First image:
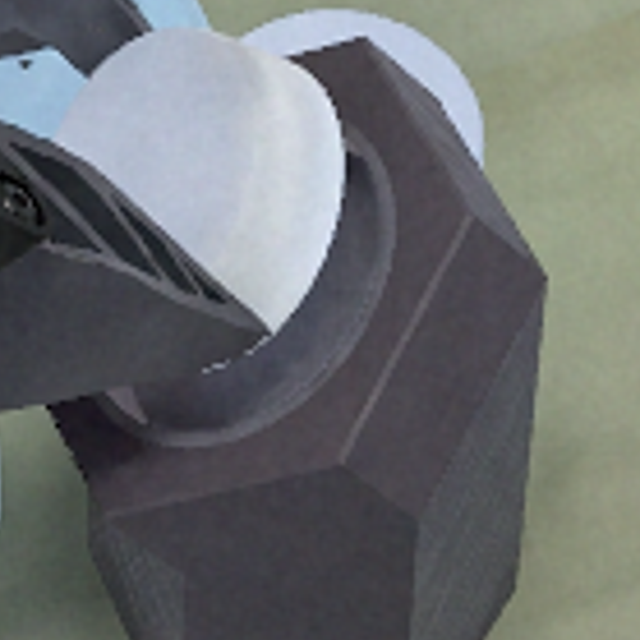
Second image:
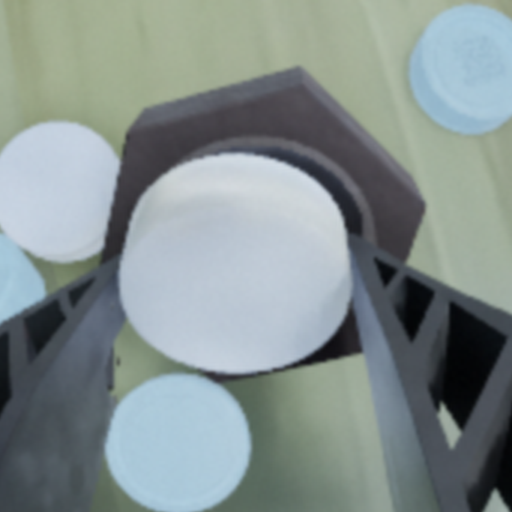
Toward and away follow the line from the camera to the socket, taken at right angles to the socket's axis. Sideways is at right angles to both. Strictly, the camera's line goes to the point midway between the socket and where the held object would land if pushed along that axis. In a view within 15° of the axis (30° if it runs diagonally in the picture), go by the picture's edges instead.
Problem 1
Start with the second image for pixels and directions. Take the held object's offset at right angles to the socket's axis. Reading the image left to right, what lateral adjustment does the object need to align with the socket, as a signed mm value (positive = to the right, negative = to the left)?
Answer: +3.1 mm
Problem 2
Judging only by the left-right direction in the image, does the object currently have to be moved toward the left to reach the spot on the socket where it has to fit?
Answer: No
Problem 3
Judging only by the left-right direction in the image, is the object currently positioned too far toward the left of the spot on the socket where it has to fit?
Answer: Yes
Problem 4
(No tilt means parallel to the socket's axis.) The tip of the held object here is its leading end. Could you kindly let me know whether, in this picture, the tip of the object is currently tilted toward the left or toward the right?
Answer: The tip is tilted toward the left.
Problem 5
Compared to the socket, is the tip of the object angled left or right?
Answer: Left.
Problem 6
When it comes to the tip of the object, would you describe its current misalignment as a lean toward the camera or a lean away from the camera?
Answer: Toward
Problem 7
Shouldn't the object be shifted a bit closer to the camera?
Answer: No
